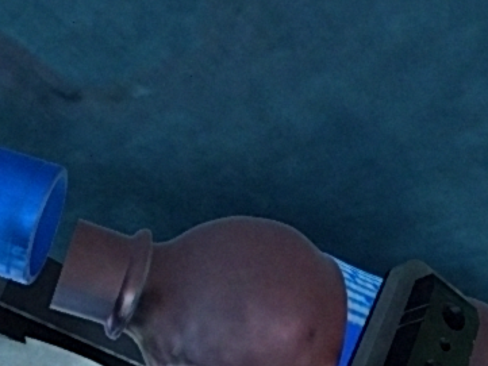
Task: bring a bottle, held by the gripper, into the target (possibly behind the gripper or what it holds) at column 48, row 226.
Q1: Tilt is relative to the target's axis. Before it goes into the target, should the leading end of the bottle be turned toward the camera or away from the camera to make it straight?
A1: away
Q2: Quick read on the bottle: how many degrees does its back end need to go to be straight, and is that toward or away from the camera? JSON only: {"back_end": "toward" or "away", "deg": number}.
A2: {"back_end": "toward", "deg": 5}
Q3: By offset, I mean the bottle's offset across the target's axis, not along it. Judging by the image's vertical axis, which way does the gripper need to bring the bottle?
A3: Up
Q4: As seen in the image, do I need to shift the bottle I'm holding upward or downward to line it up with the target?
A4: upward
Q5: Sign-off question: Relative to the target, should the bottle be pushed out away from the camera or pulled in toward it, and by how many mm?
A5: In toward the camera, 10 mm
